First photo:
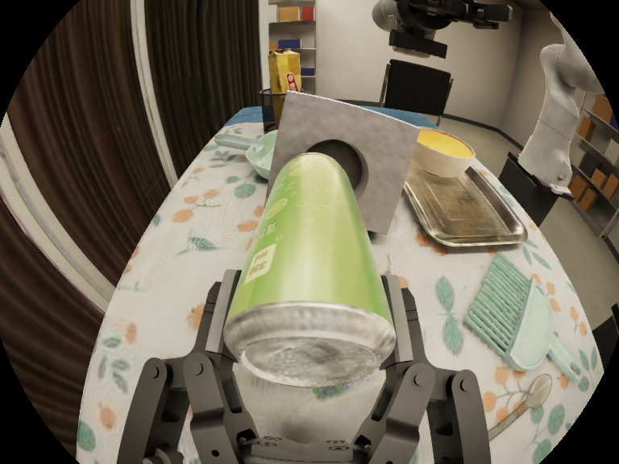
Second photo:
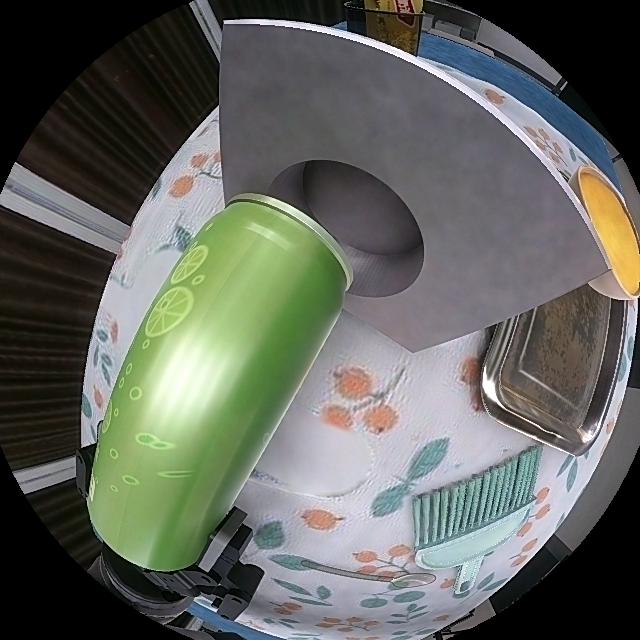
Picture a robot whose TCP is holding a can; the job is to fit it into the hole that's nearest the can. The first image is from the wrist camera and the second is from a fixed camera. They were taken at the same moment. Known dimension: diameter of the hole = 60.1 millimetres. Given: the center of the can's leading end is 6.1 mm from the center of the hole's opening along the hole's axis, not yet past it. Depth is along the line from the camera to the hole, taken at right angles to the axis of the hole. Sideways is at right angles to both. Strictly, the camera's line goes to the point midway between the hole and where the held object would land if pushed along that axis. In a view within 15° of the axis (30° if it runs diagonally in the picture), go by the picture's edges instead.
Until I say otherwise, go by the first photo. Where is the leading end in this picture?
[312, 185]

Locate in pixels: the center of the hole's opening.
[333, 175]

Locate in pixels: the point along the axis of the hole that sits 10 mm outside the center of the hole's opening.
[334, 177]

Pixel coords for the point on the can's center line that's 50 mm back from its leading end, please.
[311, 216]

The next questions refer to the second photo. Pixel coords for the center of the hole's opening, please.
[337, 240]

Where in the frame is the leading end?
[286, 247]

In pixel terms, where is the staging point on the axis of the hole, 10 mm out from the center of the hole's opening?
[323, 259]

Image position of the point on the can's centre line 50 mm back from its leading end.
[213, 364]

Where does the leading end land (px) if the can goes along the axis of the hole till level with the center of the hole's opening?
[295, 237]

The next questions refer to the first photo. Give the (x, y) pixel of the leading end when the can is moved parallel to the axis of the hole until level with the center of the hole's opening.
[312, 183]

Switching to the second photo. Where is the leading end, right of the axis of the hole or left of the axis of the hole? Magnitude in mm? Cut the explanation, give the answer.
Left, 12.9 mm

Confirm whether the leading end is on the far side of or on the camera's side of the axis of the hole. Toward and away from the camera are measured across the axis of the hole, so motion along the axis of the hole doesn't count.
Far side

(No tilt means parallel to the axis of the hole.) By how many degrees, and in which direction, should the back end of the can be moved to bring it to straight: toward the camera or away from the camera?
10.0°, toward the camera

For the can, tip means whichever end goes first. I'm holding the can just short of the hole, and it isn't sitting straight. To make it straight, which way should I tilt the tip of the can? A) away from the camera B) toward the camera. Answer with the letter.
A

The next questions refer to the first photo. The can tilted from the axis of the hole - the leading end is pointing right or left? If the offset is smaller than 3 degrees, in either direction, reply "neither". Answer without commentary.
neither
